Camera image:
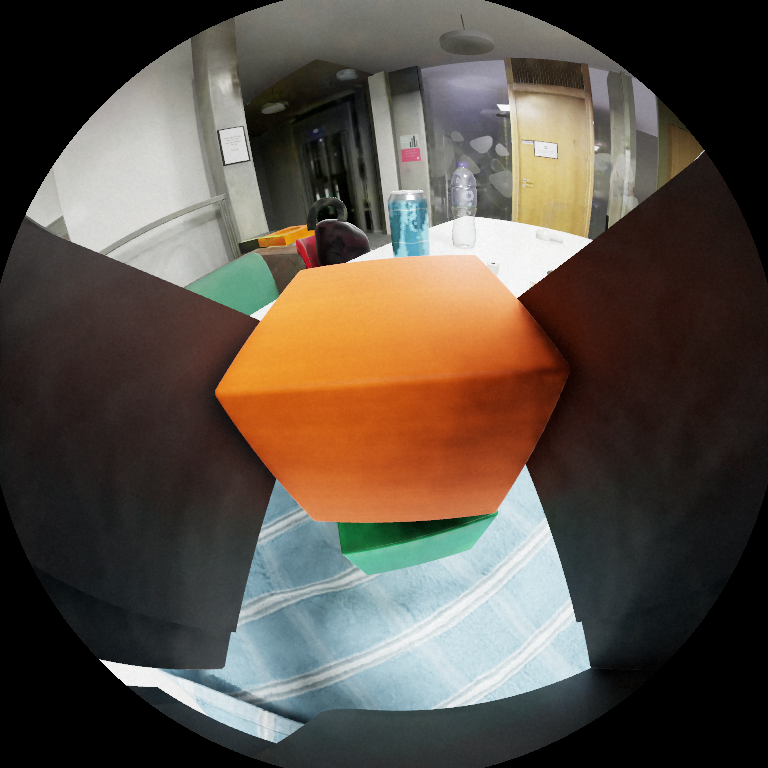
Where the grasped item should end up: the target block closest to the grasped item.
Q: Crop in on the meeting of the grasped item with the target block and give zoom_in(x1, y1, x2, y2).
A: zoom_in(220, 270, 610, 660)
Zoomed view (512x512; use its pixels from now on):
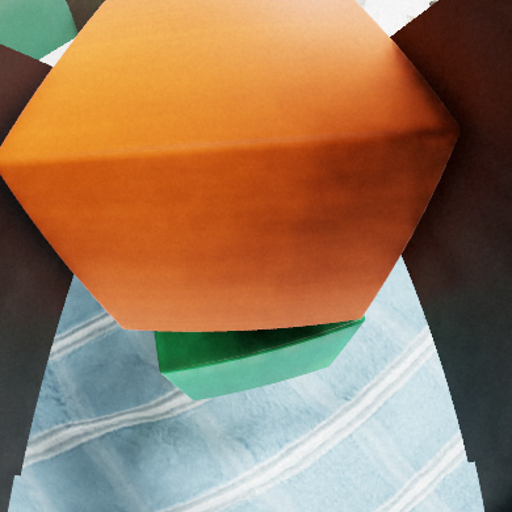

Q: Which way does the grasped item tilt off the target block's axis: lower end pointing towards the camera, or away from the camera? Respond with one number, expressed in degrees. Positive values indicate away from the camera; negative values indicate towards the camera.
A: 0

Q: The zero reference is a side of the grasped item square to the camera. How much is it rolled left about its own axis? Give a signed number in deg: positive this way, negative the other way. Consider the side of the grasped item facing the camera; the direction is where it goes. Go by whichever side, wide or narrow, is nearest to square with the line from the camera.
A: 3

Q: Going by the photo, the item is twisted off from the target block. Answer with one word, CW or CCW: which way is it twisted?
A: CW

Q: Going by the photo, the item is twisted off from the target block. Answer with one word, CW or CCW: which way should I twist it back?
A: CCW

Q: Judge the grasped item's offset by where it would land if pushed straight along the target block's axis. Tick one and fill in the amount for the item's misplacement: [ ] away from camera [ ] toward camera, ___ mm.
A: Away from camera, 2.1 mm

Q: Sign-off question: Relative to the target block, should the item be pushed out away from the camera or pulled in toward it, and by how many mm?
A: In toward the camera, 2.1 mm
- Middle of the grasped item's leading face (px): [238, 231]
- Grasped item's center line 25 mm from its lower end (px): [231, 155]
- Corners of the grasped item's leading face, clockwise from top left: [150, 164], [322, 152], [363, 319], [121, 330]
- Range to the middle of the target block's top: 9.4 cm
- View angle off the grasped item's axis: 34 degrees
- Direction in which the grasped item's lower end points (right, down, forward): [0.10, 0.73, 0.67]
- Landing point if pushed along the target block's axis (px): [240, 255]
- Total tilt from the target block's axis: 0 degrees
